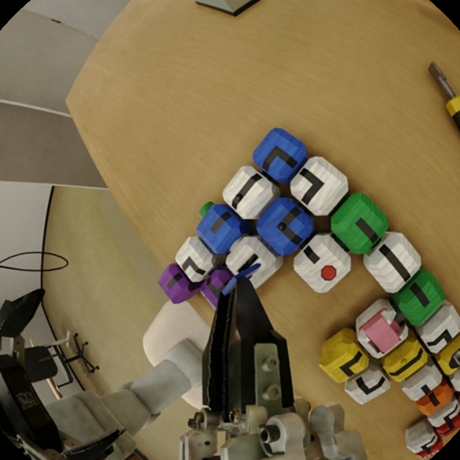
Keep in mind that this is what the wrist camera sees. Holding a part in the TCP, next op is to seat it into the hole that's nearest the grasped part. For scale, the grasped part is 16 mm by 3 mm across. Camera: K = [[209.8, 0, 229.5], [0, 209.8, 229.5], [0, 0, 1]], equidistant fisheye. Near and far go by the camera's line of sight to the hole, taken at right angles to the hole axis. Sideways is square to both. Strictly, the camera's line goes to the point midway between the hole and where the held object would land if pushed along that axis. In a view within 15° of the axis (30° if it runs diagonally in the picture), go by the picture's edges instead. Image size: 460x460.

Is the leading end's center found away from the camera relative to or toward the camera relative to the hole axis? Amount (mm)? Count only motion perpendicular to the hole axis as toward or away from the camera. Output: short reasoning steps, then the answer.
Leading end at (255, 270), hole at (247, 264)
Gap along the axis ≈ 6.5 mm
Pushed straight in, it lands at (258, 268)
Its miss has a component of 8.1 px toward the camera
Scale that way ≈ 1.49 px/mm
Offset = 8.1 / 1.49 = 5.4 mm
Answer: toward, 5.4 mm
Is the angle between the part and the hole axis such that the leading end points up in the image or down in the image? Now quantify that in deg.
up, 1°
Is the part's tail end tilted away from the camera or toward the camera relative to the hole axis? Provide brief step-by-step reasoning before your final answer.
If it were straight, the part would be seen about 24° from end-on
It's seen about 44° from end-on
Its tail end leans 44 - 24 = 20° away from the camera, so its leading end points toward the camera
Answer: away
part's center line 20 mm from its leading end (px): (232, 284)
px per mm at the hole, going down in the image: 1.6
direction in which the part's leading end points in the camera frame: [0.68, -0.23, 0.70]
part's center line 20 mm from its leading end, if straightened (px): (240, 279)
